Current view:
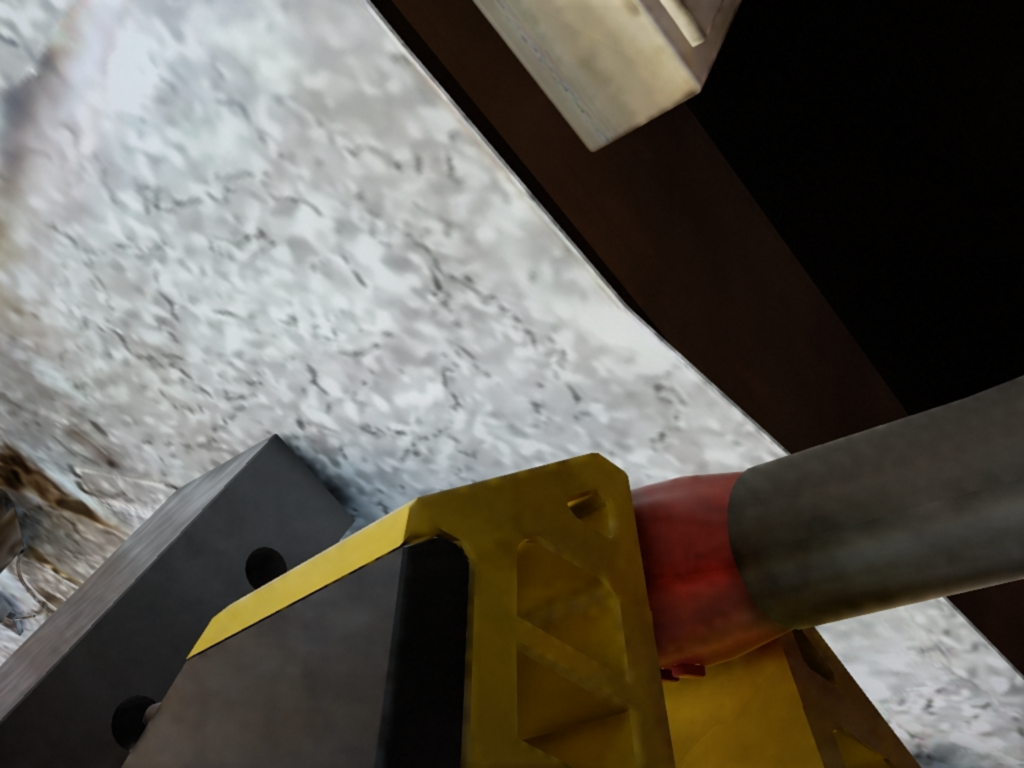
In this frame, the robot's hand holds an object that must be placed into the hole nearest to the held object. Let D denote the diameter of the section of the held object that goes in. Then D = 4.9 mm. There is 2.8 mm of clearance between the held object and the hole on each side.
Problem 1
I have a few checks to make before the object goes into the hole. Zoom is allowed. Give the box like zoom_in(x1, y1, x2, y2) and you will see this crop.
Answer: zoom_in(60, 648, 180, 768)
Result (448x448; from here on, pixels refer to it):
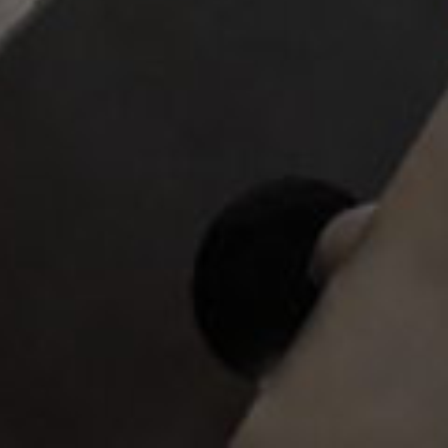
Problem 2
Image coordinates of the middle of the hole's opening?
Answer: [291, 281]
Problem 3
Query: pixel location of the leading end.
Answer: [307, 274]
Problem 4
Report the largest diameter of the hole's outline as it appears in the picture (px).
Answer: 215
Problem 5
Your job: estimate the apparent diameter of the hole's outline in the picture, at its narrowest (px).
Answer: 193
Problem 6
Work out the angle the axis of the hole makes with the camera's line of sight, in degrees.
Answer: 24
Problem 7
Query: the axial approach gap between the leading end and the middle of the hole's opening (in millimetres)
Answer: 2.3
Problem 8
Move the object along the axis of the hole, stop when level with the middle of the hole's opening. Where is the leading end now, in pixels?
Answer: [288, 279]
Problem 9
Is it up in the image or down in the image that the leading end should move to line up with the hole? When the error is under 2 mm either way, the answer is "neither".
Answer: neither
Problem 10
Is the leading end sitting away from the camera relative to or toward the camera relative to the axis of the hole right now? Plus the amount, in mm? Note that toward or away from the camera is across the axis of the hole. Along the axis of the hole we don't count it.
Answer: 0.1 mm toward
